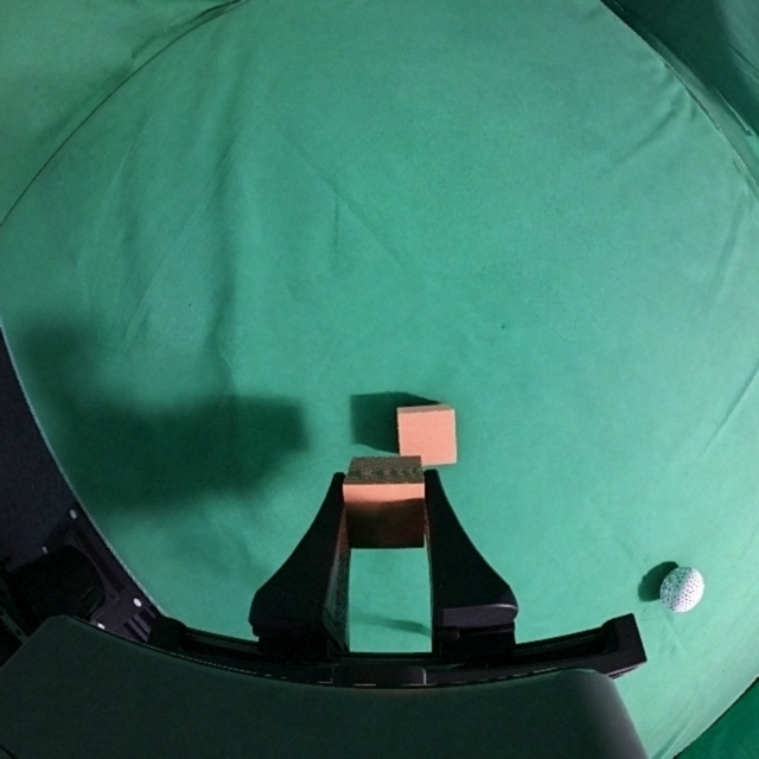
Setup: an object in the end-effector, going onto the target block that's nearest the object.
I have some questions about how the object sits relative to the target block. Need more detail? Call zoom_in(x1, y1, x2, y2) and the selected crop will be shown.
zoom_in(260, 330, 500, 570)
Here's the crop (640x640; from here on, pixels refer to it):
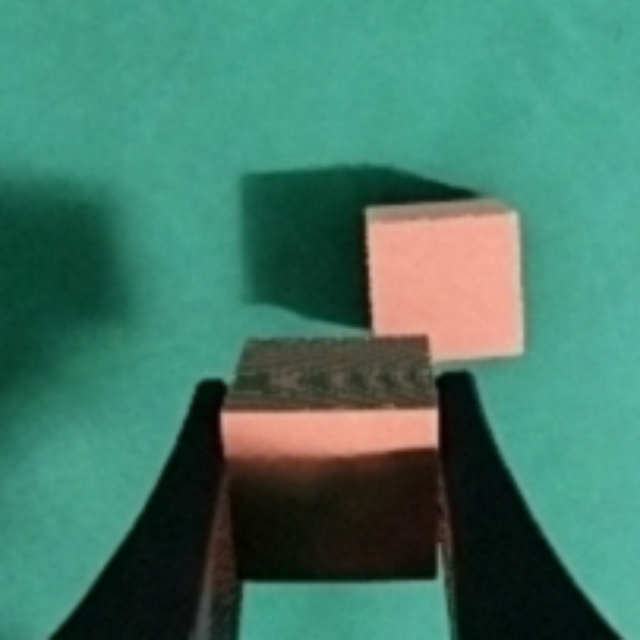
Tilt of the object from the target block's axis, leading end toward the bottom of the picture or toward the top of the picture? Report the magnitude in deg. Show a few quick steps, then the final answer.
Leading end at (340, 415)
20 mm back along its center line: (335, 470)
If it were straight, that would be at (337, 456)
The difference has a component of 14.8 px toward the bottom of the picture
At about 6.0 px/mm, that's 14.8 / 6.0 = 2.5 mm
Its back end leans asin(2.5 / 20) = 7° that way, so its leading end points toward the top of the picture
Answer: Up, 7°
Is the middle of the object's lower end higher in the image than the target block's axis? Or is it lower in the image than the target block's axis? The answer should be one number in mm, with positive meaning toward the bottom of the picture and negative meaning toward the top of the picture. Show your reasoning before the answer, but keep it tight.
Leading end at (340, 415), target block at (446, 290)
Gap along the axis ≈ 33.1 mm
Pushed straight on, it lands at (343, 364)
Its miss has a component of 74.6 px toward the bottom of the picture
Scale that way ≈ 4.77 px/mm
Offset = 74.6 / 4.77 = 15.6 mm
Answer: +15.6
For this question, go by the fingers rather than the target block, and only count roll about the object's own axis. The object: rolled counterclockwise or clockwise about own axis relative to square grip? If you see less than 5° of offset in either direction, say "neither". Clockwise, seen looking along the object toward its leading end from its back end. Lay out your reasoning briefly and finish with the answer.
Across its leading end, its midline runs from (251, 416) to (429, 413)
Square in the fingers, that would run from (251, 418) to (429, 411)
So it's rolled about 1° clockwise
Answer: neither
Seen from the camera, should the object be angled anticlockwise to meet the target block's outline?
Yes
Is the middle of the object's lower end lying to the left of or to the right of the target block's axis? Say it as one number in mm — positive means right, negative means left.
-20.7
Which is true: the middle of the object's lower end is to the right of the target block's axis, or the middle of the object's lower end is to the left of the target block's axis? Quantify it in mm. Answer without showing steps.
Left, 20.7 mm
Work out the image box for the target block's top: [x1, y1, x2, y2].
[365, 211, 524, 366]
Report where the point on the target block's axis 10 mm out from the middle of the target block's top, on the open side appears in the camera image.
(450, 300)
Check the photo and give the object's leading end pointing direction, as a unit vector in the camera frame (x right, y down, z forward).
[0.06, -0.16, 0.99]
